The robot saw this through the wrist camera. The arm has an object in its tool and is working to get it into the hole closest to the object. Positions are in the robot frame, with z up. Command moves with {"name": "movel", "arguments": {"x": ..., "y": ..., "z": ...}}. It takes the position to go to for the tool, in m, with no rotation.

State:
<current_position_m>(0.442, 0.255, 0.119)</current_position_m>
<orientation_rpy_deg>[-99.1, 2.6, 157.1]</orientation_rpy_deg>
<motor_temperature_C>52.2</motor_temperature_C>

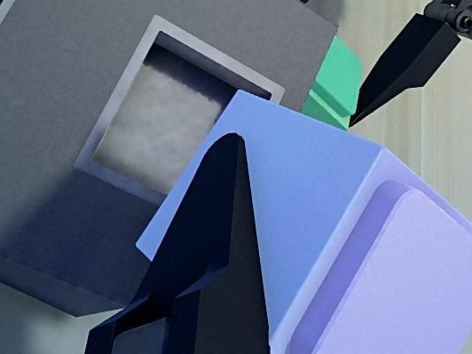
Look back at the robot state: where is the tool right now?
(0.442, 0.255, 0.119)
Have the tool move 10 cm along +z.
{"name": "movel", "arguments": {"x": 0.442, "y": 0.255, "z": 0.219}}
